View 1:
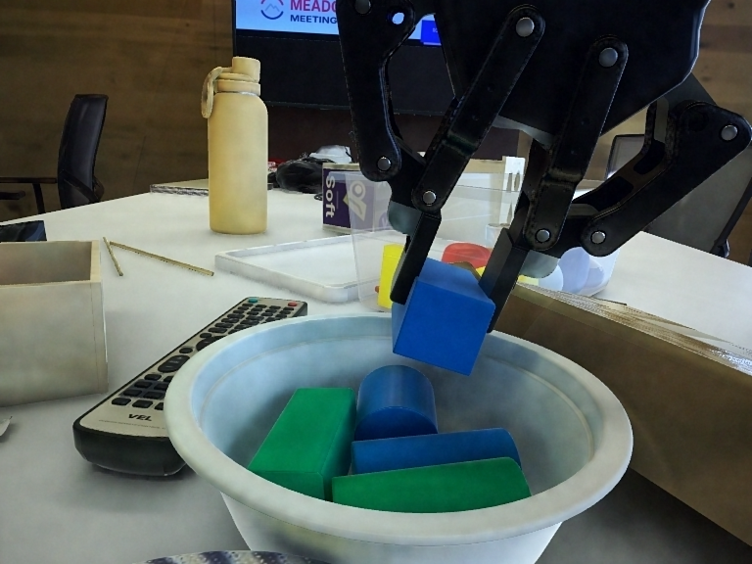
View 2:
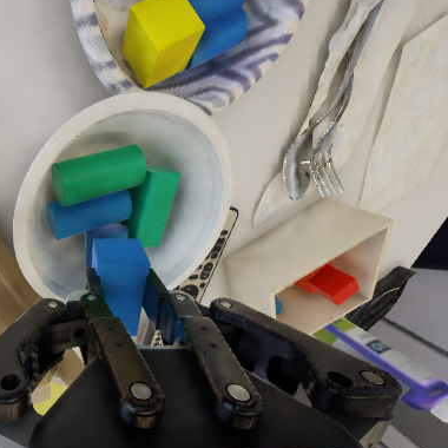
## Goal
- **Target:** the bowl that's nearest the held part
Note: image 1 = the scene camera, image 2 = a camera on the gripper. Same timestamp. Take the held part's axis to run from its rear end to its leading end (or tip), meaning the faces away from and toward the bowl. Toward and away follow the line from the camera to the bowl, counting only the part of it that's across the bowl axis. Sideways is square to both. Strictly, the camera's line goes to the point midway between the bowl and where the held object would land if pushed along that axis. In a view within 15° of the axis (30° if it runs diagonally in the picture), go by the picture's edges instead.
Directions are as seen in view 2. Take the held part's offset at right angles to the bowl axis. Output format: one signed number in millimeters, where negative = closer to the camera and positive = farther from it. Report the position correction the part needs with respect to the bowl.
-20
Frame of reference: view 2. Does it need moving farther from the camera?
No.
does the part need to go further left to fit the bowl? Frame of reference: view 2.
no
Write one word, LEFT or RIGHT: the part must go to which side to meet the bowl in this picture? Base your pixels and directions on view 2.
RIGHT
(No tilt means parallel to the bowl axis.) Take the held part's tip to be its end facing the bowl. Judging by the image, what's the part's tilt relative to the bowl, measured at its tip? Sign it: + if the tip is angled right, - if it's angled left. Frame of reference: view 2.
12°
